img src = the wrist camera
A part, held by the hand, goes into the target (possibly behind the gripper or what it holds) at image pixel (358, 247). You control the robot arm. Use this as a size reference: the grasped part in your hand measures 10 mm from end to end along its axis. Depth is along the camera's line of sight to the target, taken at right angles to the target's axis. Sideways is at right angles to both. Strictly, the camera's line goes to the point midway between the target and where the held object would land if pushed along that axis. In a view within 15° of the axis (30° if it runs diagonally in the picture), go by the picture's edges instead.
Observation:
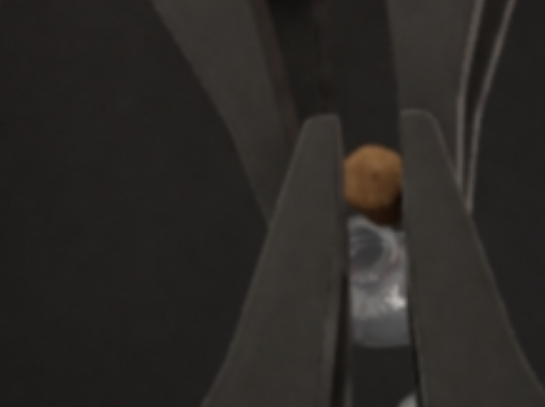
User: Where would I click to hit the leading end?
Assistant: [388, 208]
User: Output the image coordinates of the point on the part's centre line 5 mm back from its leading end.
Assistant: [379, 192]
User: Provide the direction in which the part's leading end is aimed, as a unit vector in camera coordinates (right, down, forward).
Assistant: [0.23, 0.32, 0.92]
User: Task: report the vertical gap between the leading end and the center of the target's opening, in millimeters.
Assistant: 19.2 mm
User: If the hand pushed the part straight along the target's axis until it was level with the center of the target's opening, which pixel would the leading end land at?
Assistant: [417, 275]
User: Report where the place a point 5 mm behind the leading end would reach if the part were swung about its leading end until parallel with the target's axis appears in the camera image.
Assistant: [379, 187]
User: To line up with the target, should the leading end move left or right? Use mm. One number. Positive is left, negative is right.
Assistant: 5.6
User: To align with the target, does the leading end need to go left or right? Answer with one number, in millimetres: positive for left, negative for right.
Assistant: 5.6
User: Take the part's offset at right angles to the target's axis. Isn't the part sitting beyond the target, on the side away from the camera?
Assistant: No
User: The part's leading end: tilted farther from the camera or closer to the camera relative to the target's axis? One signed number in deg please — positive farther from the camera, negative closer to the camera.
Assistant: 7
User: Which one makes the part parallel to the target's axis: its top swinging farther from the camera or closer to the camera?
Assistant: farther
